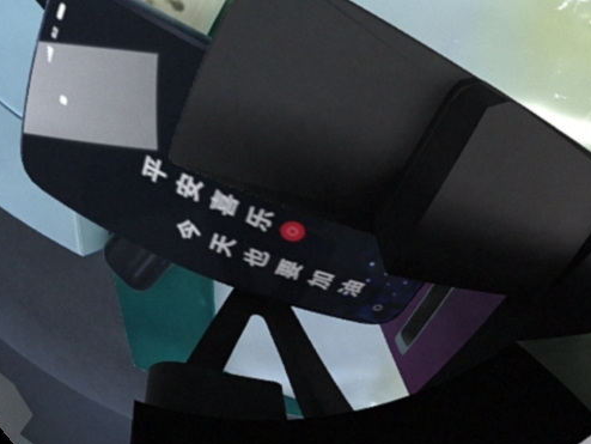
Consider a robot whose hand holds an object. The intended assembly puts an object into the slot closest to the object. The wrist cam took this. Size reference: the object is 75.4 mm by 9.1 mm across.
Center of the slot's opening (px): [444, 283]
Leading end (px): [436, 260]
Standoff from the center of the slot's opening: 19.3 mm
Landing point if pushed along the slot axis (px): [473, 269]
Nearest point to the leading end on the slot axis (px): [408, 275]

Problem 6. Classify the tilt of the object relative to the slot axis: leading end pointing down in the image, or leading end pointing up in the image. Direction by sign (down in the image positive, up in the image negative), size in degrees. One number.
1

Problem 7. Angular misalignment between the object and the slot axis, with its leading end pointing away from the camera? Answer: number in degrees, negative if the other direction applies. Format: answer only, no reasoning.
-1

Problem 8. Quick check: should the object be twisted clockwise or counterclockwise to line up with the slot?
counterclockwise

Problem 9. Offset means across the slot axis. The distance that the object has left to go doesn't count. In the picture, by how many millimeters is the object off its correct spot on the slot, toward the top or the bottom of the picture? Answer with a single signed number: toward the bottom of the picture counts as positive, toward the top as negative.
-8.7 mm

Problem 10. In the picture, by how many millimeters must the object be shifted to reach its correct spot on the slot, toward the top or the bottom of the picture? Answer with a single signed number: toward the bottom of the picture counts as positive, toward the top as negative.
+8.7 mm

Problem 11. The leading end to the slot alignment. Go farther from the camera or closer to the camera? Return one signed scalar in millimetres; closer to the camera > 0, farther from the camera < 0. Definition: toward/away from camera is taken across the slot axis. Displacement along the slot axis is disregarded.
-16.0
